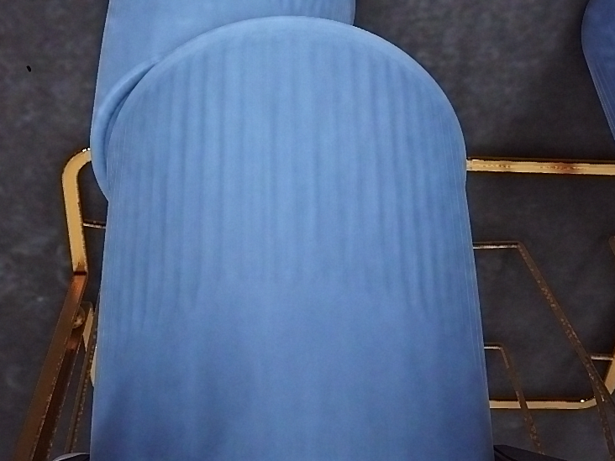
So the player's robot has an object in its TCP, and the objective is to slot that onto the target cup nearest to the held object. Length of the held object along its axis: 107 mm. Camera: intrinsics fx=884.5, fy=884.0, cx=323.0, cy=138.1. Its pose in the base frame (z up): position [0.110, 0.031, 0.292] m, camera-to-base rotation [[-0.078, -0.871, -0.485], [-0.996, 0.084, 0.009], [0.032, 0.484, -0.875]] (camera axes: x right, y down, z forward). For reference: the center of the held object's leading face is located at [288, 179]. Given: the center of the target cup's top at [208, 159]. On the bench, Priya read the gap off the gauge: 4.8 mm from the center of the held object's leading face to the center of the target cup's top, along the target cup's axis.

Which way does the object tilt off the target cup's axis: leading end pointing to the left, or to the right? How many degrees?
1° left
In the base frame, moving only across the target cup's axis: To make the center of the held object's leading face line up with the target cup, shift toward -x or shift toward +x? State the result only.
+x
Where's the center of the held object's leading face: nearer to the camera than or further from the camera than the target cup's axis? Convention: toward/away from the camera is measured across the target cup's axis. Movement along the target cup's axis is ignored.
further
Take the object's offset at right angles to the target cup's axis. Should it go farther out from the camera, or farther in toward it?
Farther in toward the camera, 0.9 mm.
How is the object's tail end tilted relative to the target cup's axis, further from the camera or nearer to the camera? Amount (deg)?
1° further
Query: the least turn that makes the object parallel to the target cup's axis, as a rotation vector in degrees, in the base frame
[-1, 1, 0]
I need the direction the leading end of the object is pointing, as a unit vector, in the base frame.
[0.02, 0.01, -1.00]
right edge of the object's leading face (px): [462, 191]
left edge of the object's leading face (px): [107, 166]
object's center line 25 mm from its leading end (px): [289, 243]
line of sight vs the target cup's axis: 31°
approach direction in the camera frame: [-0.03, -0.48, 0.87]
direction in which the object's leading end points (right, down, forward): [-0.04, -0.50, 0.86]
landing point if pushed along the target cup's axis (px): [288, 169]
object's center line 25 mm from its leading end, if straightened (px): [288, 240]
